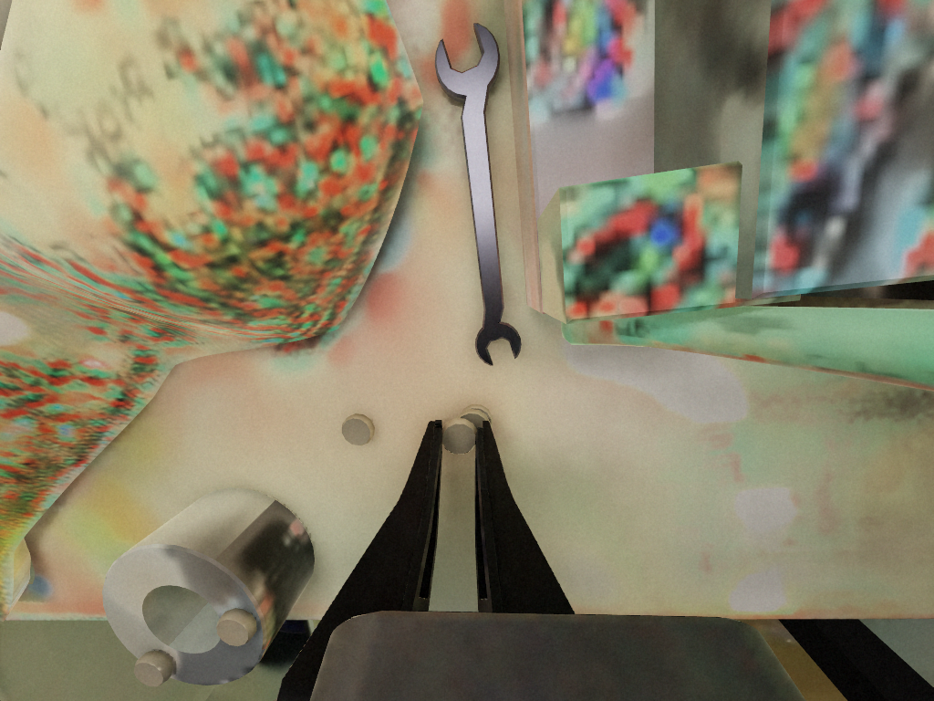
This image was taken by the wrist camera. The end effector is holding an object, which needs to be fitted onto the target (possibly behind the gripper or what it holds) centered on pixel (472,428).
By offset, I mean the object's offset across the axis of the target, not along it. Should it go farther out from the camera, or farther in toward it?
Farther in toward the camera, 2.3 mm.

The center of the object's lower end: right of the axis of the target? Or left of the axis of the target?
left

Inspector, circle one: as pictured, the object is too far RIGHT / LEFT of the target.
Left

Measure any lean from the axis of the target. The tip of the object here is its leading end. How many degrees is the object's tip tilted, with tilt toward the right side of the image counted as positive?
-5.3°

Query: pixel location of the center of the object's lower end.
(459, 434)

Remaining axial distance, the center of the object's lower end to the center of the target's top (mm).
3.0 mm

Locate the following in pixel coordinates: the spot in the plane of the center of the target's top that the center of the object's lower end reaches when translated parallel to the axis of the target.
(459, 430)
